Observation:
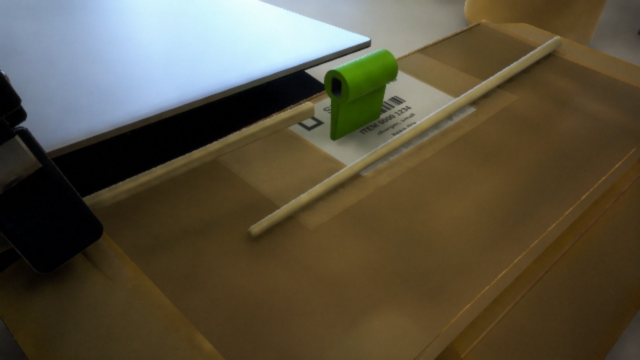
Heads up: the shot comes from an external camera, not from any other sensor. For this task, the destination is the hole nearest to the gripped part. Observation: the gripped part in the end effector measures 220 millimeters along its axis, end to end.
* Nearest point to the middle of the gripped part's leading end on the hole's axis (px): (303, 101)
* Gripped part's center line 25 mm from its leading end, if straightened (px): (257, 133)
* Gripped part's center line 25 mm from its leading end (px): (251, 134)
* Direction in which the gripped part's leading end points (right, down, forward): [0.82, -0.40, 0.41]
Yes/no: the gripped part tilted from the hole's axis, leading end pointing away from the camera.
No
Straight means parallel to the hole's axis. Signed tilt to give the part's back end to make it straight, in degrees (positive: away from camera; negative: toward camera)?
-10°
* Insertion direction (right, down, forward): [0.72, -0.40, 0.56]
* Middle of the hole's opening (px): (336, 87)
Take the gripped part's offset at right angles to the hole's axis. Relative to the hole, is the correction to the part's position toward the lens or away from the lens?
Away from the lens
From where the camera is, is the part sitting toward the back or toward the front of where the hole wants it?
front
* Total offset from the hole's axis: 4.8 mm
